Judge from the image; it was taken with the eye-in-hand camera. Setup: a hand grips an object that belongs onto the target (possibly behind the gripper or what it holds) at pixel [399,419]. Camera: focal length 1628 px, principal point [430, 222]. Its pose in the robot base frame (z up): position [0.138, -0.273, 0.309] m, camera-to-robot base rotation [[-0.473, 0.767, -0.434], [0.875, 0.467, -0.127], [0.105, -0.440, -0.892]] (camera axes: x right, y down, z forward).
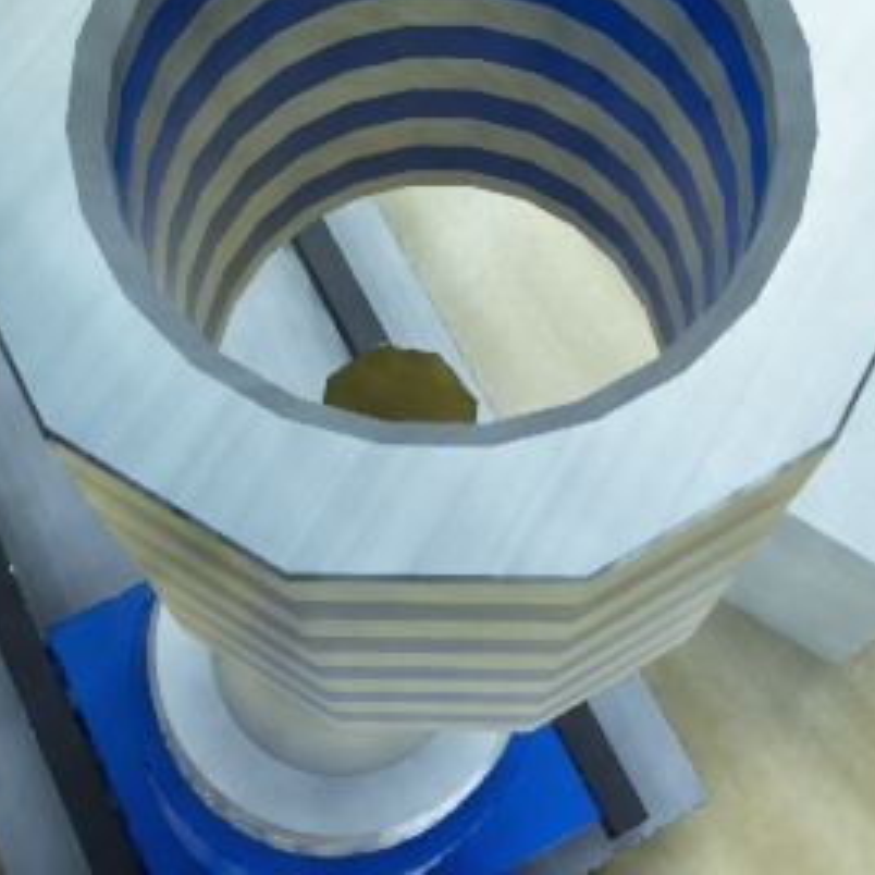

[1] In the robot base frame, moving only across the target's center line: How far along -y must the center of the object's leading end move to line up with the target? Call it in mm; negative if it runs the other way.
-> 2.0
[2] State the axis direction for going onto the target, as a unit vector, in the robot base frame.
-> [0.00, 0.00, -1.00]
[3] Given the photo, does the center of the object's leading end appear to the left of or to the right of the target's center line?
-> Right
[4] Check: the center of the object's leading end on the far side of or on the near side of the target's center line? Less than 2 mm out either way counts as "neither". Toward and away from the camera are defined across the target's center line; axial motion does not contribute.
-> neither
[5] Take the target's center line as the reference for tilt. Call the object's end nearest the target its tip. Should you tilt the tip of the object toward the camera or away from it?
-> toward
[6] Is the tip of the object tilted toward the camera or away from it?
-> away
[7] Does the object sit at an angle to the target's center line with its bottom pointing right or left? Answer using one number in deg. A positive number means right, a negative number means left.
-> 6
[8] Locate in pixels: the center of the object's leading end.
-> [438, 394]
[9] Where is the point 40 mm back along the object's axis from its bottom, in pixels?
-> [441, 128]
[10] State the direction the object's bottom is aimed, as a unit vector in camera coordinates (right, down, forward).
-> [0.00, 0.42, 0.91]
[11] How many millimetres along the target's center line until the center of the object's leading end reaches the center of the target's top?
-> 4.5 mm
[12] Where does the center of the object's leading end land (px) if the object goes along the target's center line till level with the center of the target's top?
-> [432, 415]
